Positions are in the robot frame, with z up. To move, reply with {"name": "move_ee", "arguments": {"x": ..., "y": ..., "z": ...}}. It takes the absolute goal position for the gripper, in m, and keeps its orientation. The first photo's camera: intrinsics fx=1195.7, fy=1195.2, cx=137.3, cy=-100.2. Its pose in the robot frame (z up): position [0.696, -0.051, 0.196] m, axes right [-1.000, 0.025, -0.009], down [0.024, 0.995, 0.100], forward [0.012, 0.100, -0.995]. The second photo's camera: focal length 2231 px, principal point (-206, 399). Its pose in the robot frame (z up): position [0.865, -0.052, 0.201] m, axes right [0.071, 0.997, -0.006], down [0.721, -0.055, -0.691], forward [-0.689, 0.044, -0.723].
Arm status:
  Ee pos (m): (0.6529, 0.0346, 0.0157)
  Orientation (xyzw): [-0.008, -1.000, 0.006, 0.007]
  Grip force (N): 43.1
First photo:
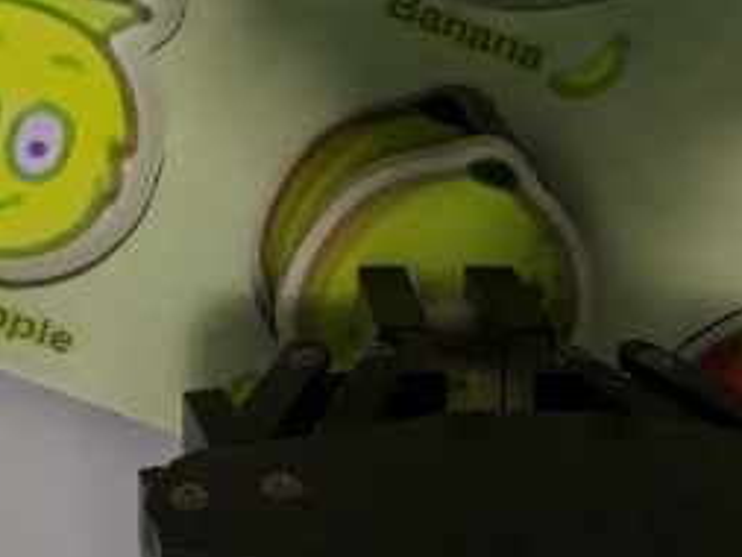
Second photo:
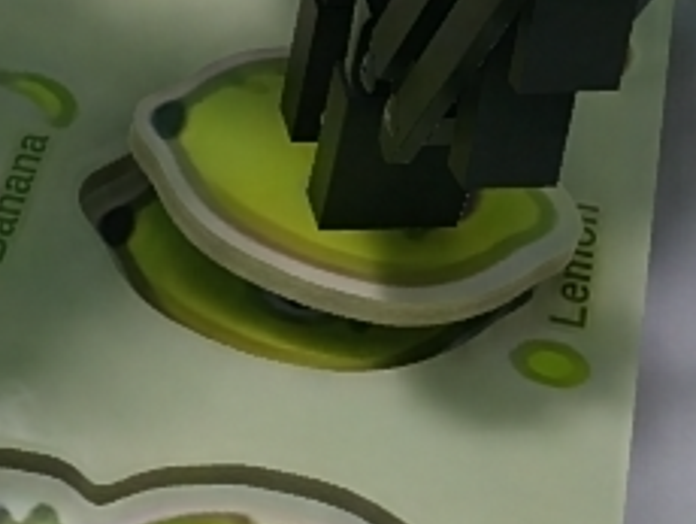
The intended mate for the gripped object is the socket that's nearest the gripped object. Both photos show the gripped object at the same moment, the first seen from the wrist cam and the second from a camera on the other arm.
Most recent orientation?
[-0.008, -1.000, 0.006, 0.007]
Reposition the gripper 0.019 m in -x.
{"name": "move_ee", "arguments": {"x": 0.6339, "y": 0.0346, "z": 0.0157}}
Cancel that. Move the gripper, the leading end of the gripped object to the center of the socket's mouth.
{"name": "move_ee", "arguments": {"x": 0.6556, "y": 0.0291, "z": 0.0115}}
